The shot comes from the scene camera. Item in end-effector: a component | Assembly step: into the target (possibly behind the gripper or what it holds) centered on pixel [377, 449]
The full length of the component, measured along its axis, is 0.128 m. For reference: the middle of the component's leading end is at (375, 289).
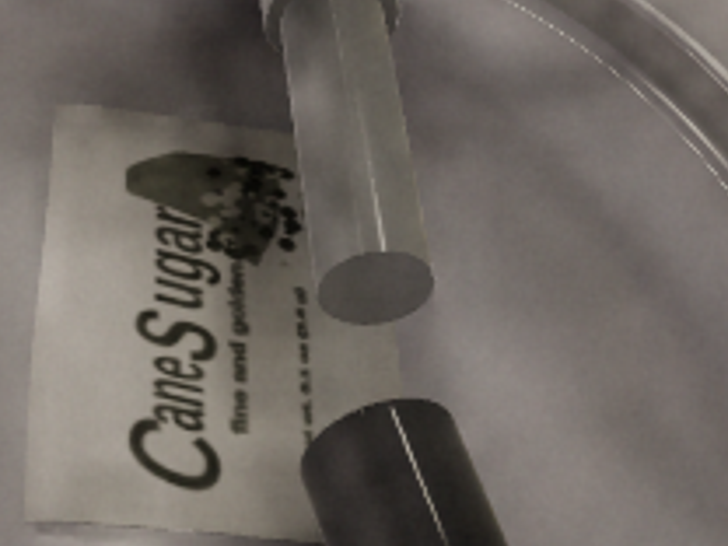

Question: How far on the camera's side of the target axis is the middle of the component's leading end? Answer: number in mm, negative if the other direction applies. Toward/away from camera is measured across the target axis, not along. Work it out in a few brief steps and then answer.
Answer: Leading end at (375, 289), target at (377, 449)
Gap along the axis ≈ 13.5 mm
Pushed straight in, it lands at (425, 403)
Its miss has a component of 24.3 px closer to the camera
Scale that way ≈ 6.18 px/mm
Offset = 24.3 / 6.18 = 3.9 mm
So: 3.9

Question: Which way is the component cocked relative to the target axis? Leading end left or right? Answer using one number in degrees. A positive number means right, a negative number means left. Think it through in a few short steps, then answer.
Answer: Leading end at (375, 289)
30 mm back along its center line: (339, 60)
If it were straight, that would be at (284, 77)
The difference has a component of 57.0 px right
At about 9.78 px/mm, that's 57.0 / 9.78 = 5.8 mm
Its tail end leans asin(5.8 / 30) = 11° that way, so its leading end points left
So: -11

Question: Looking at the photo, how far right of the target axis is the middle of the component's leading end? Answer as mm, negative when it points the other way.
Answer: 5.3

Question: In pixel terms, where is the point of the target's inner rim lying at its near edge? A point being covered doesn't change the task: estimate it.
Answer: (359, 409)

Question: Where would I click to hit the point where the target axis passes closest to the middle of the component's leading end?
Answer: (332, 335)
